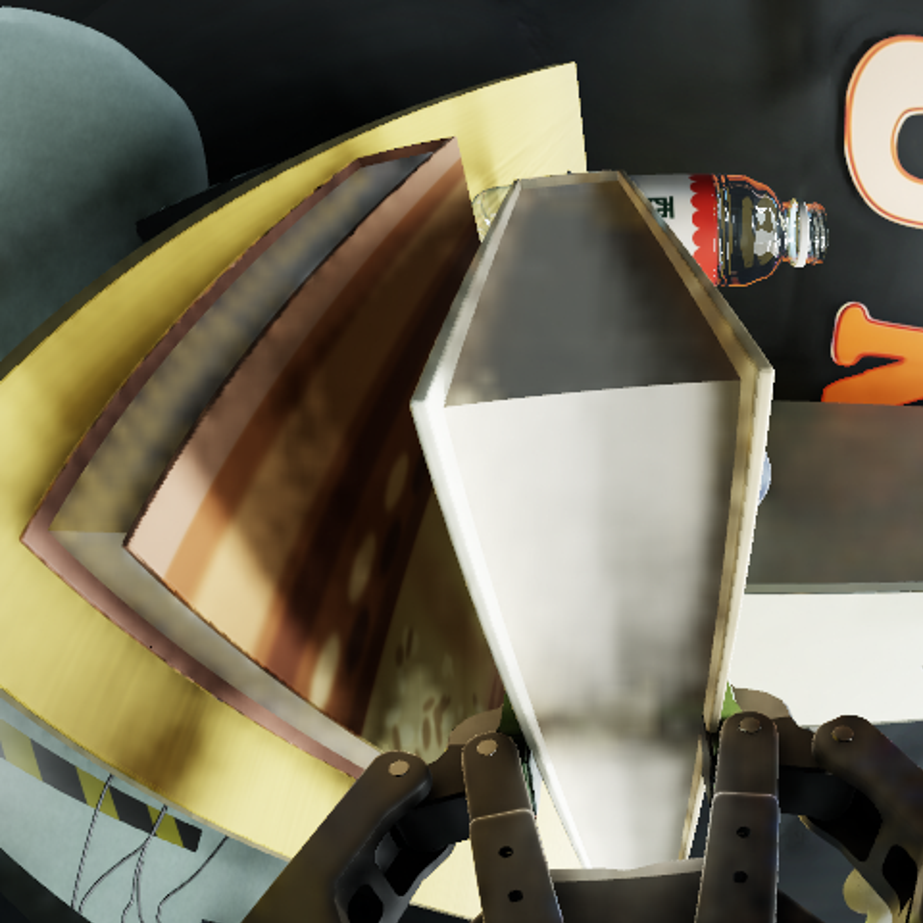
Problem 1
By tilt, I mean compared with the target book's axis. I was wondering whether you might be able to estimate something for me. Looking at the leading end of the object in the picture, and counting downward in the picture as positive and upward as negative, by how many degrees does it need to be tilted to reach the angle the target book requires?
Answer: -6.4°
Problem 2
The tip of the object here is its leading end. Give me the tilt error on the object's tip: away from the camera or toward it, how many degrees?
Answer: Toward the camera, 7.4°
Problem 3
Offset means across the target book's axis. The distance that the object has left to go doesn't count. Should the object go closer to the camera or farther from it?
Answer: Farther
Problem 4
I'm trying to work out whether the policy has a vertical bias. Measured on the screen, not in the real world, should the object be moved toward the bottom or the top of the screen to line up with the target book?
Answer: Top
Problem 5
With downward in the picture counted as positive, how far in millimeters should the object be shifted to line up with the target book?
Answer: -2 mm
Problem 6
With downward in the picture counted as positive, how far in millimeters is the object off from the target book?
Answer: +2 mm
